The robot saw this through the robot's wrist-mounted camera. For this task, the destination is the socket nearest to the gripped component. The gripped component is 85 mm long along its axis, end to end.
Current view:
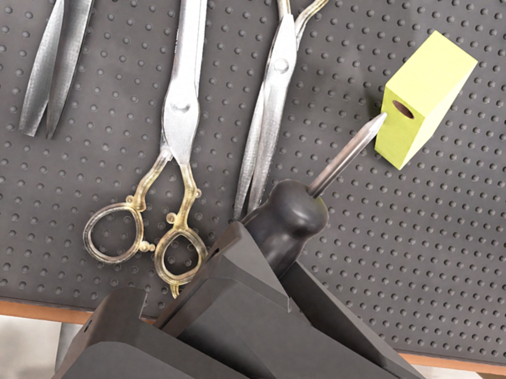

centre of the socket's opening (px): (403, 109)
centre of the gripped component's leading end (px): (385, 112)
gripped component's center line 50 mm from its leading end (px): (288, 219)
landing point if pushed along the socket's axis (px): (397, 100)

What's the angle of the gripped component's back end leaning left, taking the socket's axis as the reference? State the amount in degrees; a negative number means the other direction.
0

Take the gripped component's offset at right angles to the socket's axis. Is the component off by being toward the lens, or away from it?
Toward the lens, 3.8 mm.

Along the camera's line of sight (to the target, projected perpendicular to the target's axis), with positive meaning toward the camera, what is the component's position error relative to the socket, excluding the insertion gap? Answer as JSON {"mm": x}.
{"mm": 3.8}

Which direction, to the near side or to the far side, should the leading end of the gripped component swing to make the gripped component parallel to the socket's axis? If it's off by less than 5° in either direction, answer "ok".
far side

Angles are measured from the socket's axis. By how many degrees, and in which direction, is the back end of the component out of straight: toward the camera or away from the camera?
20°, away from the camera

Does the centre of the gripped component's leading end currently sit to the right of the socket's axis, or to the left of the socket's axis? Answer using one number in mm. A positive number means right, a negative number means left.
-3.5

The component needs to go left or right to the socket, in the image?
Right
